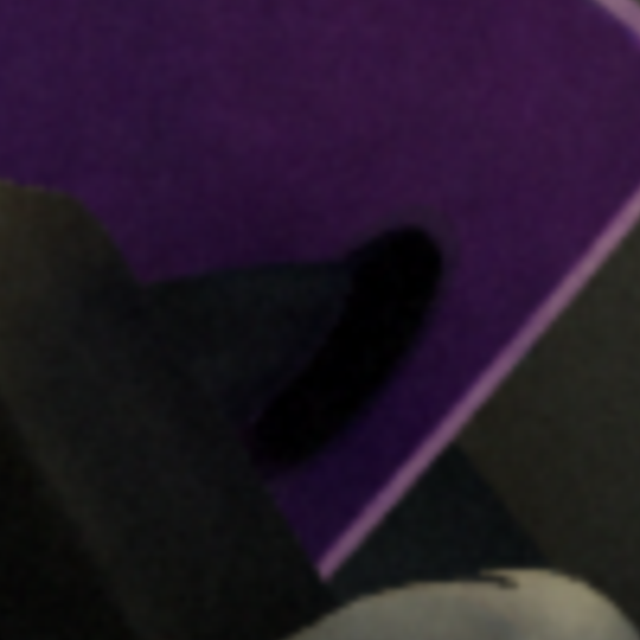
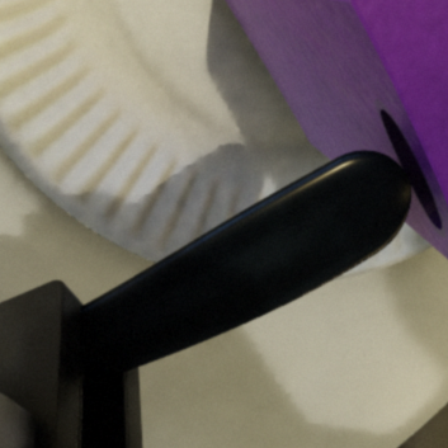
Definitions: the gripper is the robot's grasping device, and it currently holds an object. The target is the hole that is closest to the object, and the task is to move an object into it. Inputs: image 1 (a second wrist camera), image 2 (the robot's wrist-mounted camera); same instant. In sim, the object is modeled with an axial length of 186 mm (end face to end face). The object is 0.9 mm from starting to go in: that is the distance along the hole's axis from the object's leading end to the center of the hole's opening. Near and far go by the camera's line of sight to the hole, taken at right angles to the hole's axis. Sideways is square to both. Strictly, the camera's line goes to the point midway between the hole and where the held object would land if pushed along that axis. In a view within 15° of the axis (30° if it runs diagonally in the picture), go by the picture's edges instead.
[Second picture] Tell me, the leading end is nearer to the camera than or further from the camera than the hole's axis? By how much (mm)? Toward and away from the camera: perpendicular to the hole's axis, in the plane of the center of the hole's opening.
1.9 mm further
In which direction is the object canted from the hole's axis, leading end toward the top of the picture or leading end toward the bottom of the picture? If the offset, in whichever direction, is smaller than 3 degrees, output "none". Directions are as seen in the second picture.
Down
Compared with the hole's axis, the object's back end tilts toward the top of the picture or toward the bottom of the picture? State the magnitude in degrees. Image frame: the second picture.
4 degrees up
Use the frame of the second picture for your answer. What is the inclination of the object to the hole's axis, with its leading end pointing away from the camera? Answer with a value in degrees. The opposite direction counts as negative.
-1
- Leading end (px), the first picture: [292, 359]
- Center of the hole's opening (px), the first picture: [321, 363]
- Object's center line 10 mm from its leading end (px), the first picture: [248, 368]
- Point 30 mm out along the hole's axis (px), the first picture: [180, 427]
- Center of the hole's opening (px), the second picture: [413, 172]
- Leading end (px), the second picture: [406, 176]
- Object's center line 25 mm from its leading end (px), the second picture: [277, 253]
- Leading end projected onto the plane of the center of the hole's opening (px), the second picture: [410, 173]
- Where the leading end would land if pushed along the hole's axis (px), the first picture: [296, 358]
